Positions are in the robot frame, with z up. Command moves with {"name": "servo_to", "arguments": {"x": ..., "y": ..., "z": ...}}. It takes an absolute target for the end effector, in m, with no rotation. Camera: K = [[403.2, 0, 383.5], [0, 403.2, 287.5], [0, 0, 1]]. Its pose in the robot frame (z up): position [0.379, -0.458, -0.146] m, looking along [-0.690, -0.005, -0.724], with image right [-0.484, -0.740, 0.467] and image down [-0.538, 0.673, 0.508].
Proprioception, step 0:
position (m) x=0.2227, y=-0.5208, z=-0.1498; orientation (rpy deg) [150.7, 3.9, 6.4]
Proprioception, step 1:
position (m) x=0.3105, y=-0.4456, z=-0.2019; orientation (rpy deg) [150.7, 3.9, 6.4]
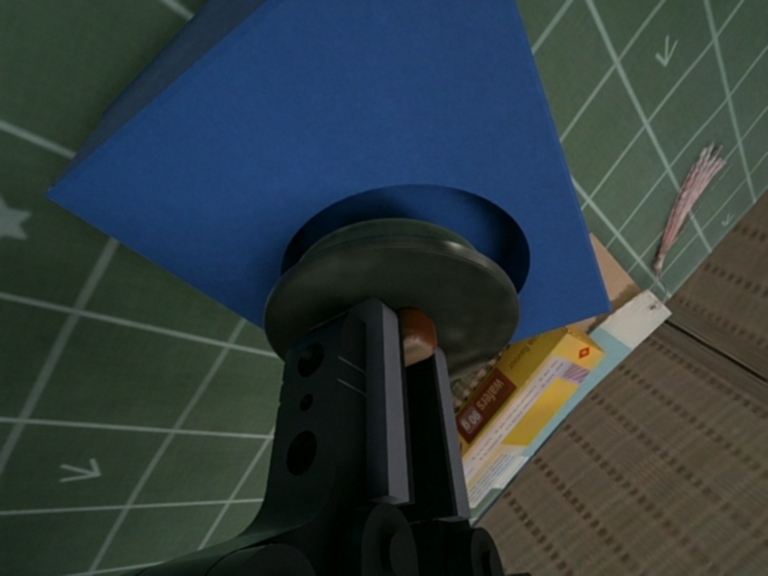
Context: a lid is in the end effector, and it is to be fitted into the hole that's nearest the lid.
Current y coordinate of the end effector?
-0.4456
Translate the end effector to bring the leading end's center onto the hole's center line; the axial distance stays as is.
{"name": "servo_to", "arguments": {"x": 0.3087, "y": -0.4489, "z": -0.2001}}
